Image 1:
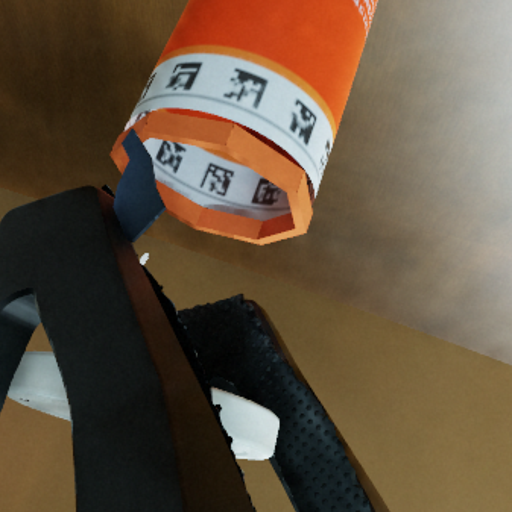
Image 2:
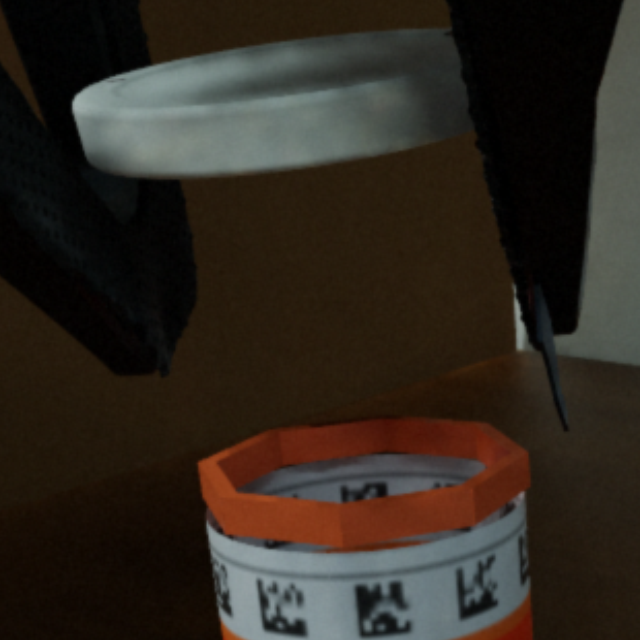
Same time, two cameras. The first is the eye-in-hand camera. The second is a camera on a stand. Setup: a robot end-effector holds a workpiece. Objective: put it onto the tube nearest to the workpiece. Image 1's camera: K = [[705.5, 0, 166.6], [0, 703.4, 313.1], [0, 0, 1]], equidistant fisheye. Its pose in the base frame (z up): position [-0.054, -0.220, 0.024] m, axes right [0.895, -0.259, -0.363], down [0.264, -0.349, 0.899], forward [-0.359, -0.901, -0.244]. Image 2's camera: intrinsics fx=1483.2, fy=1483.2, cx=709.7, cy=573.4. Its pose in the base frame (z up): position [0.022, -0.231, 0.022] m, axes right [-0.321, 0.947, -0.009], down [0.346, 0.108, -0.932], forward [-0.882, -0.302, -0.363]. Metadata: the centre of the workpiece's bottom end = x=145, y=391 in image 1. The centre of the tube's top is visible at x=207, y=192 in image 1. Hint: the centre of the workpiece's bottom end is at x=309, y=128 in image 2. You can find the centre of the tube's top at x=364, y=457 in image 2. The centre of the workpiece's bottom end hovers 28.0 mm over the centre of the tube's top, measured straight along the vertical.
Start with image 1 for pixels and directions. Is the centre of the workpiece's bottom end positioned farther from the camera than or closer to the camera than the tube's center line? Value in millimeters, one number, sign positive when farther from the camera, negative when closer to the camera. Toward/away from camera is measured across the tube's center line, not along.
0.0
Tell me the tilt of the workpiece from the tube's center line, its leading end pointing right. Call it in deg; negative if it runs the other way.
-8
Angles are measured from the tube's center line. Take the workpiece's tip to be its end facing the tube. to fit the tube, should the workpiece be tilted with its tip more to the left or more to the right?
right
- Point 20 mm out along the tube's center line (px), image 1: x=153, y=326
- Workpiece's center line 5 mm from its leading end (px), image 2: x=295, y=63
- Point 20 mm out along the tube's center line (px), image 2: x=341, y=226
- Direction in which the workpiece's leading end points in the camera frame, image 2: [0.10, 0.88, 0.46]
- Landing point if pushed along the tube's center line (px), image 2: x=343, y=462
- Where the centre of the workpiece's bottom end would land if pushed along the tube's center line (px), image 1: x=222, y=199
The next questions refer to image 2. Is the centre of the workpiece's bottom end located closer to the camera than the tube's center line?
Yes
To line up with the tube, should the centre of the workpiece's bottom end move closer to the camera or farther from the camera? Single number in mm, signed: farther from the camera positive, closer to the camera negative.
+1.2
